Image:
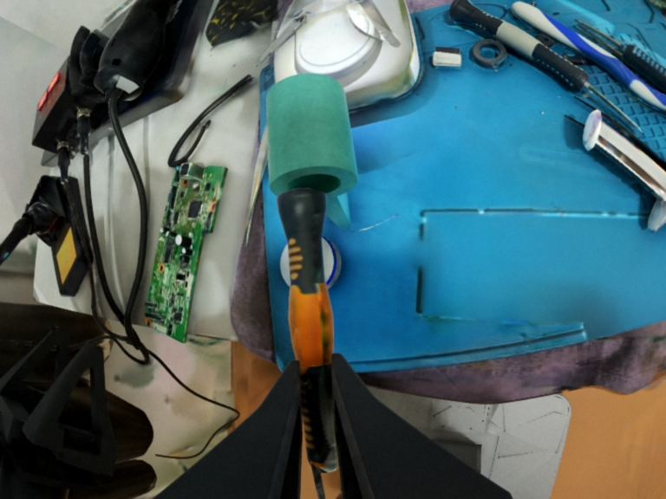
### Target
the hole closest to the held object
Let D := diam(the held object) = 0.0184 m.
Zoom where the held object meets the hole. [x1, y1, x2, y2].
[100, 100, 400, 400]
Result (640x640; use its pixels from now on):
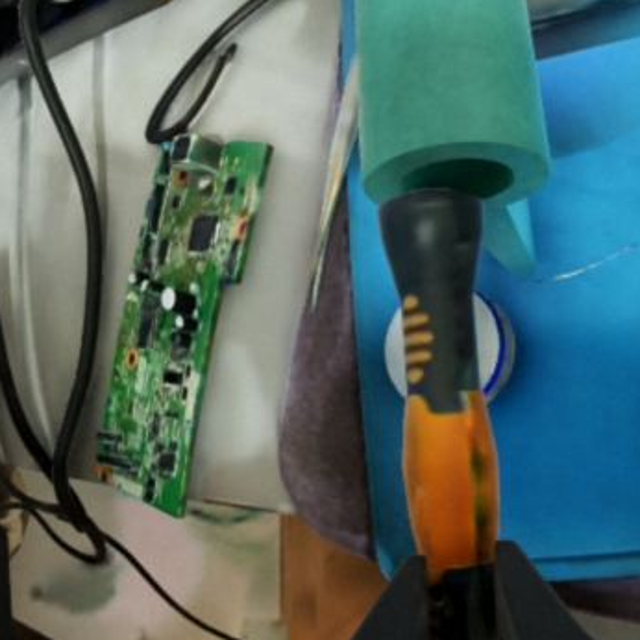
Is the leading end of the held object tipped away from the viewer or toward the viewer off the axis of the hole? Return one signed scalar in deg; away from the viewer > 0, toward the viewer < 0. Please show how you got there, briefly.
If it were straight, the held object would be seen about 68° from end-on
It's seen about 71° from end-on
Its tail end leans 71 - 68 = 3° away from the viewer, so its leading end points toward the viewer
Answer: -3
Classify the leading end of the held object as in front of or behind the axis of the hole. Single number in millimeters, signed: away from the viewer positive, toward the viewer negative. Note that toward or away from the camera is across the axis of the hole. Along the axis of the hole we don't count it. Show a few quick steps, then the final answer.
Leading end at [429, 198], hole at [457, 183]
Gap along the axis ≈ 4.6 mm
Pushed straight in, it lands at [427, 173]
Its miss has a component of 12.2 px toward the viewer
Scale that way ≈ 2.23 px/mm
Offset = 12.2 / 2.23 = 5.5 mm
Answer: -5.5
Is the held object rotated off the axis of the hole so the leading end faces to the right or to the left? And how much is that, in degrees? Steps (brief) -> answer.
Leading end at [429, 198]
50 mm back along its center line: [453, 495]
If it were straight, that would be at [458, 495]
The difference has a component of 5.6 px to the left
At about 6.26 px/mm, that's 5.6 / 6.26 = 0.9 mm
Its tail end leans asin(0.9 / 50) = 1° that way, so its leading end points to the right
Answer: Right, 1°
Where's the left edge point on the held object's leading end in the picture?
[382, 202]
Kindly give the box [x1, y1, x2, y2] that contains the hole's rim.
[398, 158, 515, 204]
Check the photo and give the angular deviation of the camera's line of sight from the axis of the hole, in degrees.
67°
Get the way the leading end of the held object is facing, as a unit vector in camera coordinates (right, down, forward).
[-0.09, -0.98, 0.16]
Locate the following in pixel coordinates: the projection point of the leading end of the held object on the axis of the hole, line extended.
[459, 206]
